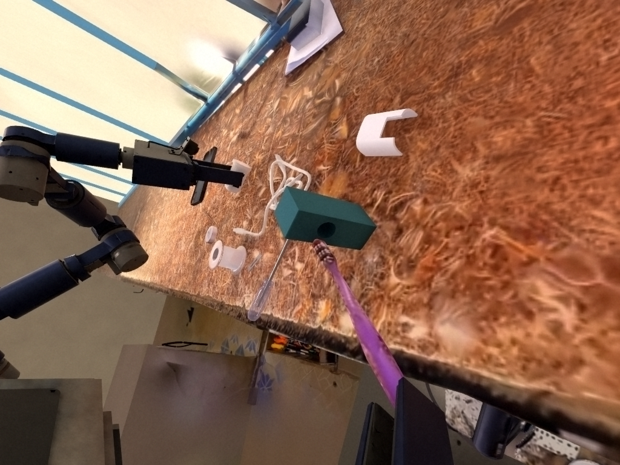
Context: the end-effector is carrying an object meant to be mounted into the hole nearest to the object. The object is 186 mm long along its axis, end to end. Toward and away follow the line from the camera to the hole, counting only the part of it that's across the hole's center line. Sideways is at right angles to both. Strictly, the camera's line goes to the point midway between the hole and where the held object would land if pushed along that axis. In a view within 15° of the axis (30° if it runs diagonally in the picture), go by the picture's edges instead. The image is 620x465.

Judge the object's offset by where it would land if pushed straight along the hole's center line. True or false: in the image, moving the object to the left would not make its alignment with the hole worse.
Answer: False
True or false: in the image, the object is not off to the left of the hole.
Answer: False
